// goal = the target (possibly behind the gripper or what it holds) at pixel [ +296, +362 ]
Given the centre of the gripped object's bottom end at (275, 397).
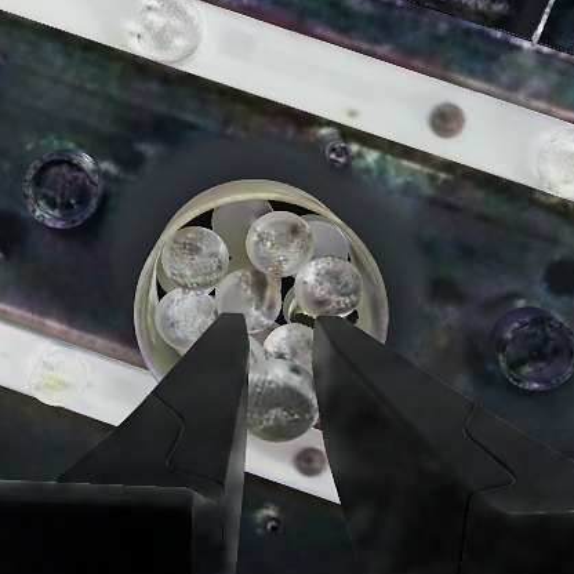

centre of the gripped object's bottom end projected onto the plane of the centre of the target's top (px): (262, 319)

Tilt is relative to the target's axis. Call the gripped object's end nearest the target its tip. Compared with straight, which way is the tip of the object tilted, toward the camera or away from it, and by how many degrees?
Toward the camera, 5°

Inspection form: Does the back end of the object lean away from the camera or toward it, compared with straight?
The back end leans 5° away from the camera.

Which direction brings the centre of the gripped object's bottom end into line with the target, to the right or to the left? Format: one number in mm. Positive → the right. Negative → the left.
6

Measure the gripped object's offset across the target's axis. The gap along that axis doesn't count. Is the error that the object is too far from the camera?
No

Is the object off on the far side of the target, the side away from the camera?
No
